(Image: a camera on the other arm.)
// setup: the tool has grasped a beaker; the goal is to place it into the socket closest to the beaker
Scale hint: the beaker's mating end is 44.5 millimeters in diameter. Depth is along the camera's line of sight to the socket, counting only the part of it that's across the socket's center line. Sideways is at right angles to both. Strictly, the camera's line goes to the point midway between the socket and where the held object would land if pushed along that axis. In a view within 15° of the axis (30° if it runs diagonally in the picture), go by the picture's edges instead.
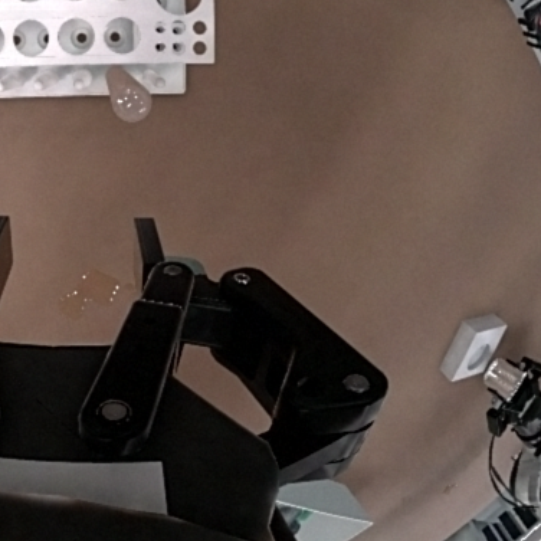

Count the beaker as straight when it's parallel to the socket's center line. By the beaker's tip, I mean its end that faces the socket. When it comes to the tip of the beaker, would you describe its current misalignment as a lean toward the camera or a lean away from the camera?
Toward
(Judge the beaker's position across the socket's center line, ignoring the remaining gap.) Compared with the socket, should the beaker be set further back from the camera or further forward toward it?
Further forward
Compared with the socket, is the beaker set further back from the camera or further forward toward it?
Further back
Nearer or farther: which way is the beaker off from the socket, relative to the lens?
Farther
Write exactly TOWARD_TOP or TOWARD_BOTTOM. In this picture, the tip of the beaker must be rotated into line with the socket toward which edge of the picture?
TOWARD_TOP
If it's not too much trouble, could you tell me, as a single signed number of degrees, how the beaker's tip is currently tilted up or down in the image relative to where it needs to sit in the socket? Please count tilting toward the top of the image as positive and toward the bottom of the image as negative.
-9°
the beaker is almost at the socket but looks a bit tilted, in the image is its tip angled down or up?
its tip is angled down.
